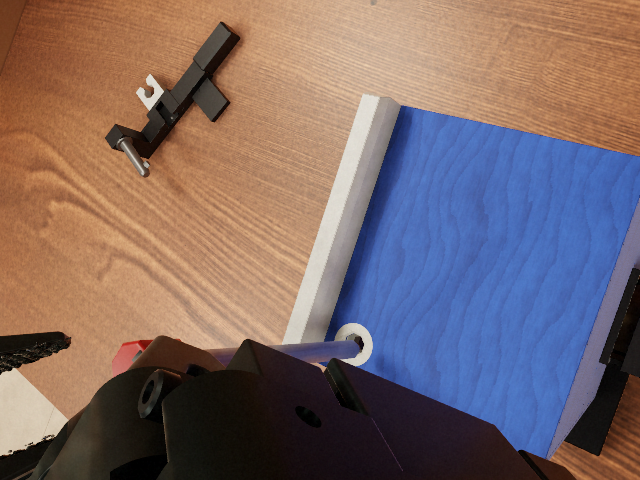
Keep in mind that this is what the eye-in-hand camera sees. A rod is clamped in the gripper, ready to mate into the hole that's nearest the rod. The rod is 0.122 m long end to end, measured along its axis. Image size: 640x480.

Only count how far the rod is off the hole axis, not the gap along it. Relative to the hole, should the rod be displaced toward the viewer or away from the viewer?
Away from the viewer
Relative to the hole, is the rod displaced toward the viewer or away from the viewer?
Toward the viewer
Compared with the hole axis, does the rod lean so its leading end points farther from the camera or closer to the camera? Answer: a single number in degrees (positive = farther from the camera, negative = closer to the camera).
1
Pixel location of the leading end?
[356, 348]
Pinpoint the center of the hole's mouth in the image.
[353, 344]
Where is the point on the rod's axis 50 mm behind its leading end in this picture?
[292, 354]
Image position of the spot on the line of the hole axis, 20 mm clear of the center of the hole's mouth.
[330, 347]
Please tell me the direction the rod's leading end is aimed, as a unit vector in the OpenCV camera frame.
[0.47, 0.12, 0.87]
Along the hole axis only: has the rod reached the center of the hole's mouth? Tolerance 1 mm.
No
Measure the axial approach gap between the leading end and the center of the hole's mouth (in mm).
9.7 mm
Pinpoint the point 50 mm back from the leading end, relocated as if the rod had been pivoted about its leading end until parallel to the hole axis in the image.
[290, 357]
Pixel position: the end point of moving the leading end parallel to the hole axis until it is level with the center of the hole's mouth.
[366, 347]
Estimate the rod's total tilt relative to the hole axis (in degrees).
1°
